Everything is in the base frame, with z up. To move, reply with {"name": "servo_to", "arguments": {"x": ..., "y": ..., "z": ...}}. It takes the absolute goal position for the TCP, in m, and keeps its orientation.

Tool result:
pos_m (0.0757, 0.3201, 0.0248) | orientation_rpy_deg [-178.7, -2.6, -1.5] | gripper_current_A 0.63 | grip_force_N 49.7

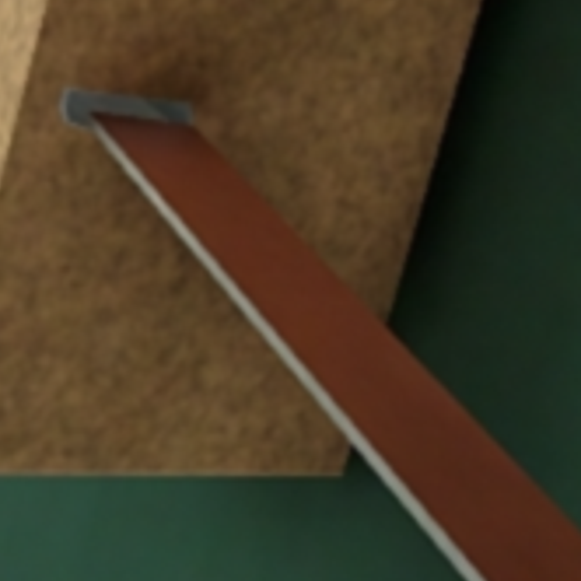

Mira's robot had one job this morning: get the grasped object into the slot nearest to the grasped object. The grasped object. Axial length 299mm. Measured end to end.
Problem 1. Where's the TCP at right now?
(0.0757, 0.3201, 0.0248)
